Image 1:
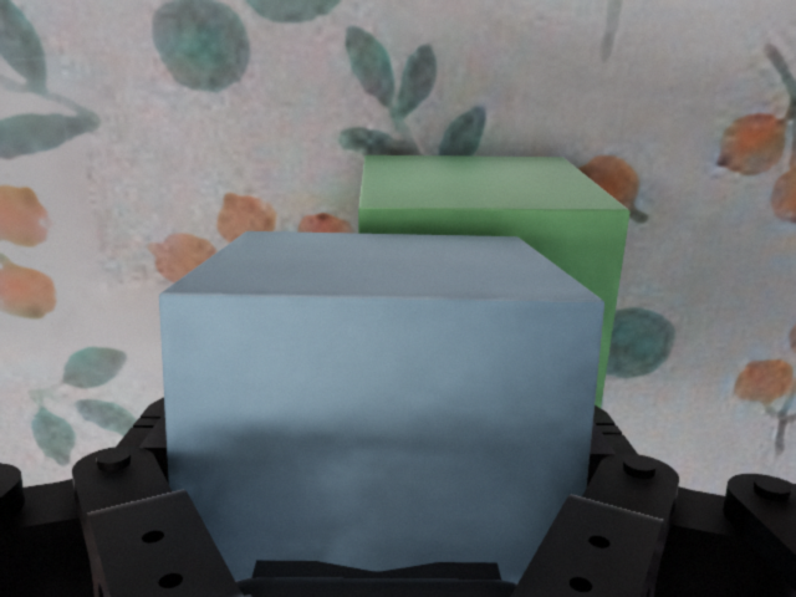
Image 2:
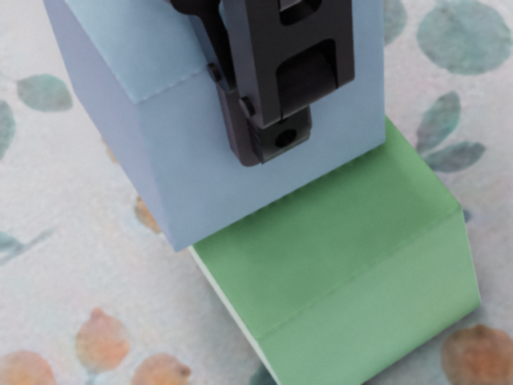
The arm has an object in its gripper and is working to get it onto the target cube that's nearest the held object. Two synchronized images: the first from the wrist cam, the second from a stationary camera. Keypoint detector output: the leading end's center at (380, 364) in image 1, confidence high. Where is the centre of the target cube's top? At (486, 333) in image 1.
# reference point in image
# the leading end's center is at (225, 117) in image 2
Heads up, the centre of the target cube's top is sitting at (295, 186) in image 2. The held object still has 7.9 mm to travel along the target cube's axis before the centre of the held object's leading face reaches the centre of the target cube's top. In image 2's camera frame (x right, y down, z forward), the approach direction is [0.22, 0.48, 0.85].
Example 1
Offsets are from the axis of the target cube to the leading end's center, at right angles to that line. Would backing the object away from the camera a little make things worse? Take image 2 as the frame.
Yes

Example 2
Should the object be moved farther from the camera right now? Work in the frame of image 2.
No

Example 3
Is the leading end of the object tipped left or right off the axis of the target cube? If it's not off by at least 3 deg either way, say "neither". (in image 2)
Left

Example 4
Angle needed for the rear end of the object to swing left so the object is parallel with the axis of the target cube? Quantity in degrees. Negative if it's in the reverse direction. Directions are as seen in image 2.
+8

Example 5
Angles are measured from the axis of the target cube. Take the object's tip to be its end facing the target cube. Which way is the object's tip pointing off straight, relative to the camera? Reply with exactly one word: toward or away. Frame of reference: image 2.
toward

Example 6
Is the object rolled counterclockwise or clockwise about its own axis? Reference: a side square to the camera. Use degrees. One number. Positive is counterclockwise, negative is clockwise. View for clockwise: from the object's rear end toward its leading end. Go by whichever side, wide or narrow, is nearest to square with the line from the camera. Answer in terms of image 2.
+20

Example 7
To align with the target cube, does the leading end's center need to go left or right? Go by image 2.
Right

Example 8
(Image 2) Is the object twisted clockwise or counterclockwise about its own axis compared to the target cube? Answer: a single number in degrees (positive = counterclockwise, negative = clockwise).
-1
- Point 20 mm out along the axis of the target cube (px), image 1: (497, 367)
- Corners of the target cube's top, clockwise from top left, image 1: (356, 205), (632, 209), (597, 444), (357, 443)
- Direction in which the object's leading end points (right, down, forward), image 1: [-0.02, -0.24, 0.97]
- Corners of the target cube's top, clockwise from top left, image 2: (139, 169), (332, 47), (463, 205), (254, 341)
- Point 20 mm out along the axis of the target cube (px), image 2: (282, 152)
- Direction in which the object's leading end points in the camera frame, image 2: [0.10, 0.56, 0.82]
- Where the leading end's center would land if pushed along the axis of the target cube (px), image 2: (232, 131)
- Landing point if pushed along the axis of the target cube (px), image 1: (380, 351)

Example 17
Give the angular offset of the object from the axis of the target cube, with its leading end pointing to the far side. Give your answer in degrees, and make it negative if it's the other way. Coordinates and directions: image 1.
+8

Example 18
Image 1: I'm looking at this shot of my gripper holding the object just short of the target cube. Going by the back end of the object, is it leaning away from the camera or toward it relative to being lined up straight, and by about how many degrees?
Toward the camera, 8°
